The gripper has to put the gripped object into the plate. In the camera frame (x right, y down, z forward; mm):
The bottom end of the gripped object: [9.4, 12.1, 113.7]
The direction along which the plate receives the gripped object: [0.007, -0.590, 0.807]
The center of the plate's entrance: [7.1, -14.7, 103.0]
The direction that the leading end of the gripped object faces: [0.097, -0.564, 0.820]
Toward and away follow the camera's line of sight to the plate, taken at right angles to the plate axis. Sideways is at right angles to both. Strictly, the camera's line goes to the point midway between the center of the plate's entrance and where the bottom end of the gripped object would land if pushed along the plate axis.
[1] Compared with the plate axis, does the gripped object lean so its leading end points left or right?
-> Right
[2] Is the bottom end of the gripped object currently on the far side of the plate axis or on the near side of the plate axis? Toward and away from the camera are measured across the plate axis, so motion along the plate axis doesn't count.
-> Far side
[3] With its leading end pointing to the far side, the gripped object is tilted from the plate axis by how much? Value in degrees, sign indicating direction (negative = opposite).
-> 2
